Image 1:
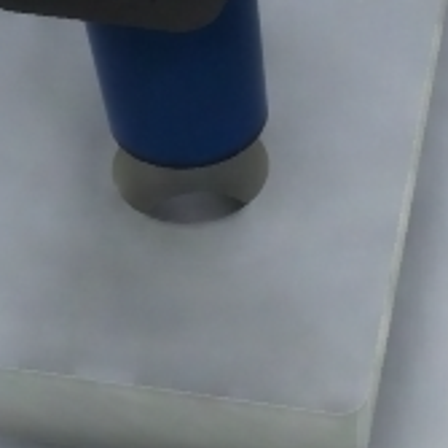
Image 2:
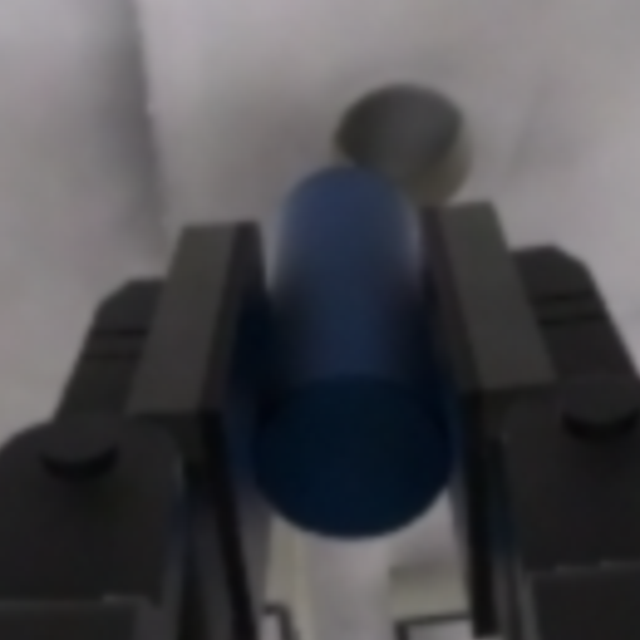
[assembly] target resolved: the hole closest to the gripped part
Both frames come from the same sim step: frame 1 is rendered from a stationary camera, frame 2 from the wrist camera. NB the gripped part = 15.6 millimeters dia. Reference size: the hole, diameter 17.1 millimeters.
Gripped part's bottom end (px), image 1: (189, 116)
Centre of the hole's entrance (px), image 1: (190, 165)
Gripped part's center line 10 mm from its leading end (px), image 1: (176, 35)
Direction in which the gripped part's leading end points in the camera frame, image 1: [-0.05, 0.60, 0.80]
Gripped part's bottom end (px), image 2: (345, 229)
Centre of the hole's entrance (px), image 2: (402, 152)
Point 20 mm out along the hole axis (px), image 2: (413, 218)
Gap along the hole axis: 15 mm
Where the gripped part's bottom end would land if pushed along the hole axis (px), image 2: (343, 180)
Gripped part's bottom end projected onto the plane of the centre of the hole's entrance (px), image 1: (201, 217)
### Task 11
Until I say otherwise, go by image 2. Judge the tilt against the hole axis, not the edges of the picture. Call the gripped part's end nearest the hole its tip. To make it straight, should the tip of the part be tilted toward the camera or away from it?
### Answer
The tip should be tilted 2° toward the camera.
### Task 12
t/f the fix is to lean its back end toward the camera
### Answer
false
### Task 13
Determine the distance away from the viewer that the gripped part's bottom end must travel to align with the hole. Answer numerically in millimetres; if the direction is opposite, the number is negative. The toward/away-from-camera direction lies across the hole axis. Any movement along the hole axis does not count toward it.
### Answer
-3
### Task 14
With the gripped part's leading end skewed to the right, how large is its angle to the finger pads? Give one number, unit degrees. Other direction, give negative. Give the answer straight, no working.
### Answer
0
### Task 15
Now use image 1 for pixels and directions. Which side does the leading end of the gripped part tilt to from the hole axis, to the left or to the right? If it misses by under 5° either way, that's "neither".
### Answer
neither
